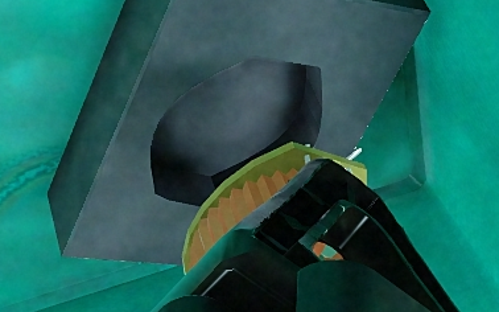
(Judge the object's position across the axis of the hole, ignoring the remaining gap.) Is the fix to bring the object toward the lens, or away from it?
Away from the lens, 2.2 mm.

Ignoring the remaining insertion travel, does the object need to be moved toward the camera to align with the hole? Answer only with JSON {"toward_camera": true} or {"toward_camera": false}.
{"toward_camera": false}
